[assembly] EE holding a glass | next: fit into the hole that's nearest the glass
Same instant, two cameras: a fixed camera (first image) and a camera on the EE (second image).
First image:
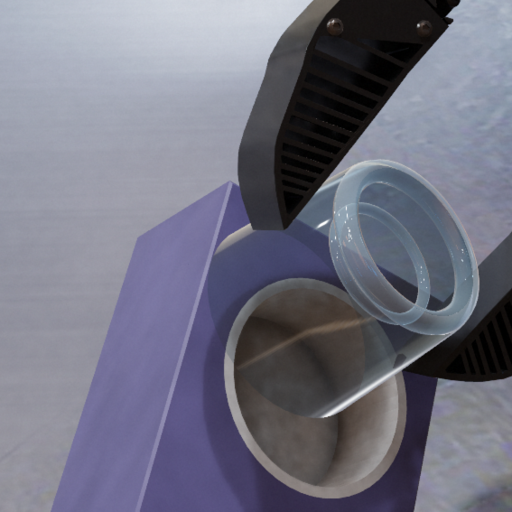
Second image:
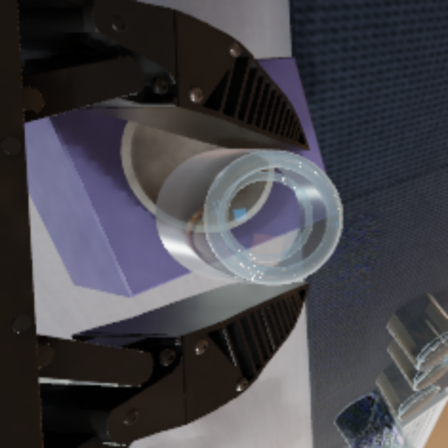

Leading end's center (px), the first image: [288, 320]
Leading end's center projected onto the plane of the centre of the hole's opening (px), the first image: [257, 335]
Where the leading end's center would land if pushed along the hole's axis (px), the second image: [214, 214]
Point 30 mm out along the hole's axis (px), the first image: [392, 355]
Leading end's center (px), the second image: [235, 215]
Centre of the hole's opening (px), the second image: [207, 160]
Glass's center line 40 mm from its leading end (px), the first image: [404, 247]
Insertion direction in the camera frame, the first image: [-0.58, 0.34, 0.74]
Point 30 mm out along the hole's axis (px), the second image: [254, 157]

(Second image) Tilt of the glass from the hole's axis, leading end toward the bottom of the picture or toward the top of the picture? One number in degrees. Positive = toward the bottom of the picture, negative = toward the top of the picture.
0.6

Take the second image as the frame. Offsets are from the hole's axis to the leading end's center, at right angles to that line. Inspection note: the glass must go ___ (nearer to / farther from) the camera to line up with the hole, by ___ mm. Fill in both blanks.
Nearer to, 0.9 mm

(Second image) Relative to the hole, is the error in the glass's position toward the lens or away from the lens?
Away from the lens
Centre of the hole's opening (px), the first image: [318, 385]

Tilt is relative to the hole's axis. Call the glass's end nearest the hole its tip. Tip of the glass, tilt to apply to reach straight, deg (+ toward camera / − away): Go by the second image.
12.3°

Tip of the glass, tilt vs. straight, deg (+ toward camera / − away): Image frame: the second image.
-12.3°

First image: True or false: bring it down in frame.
True
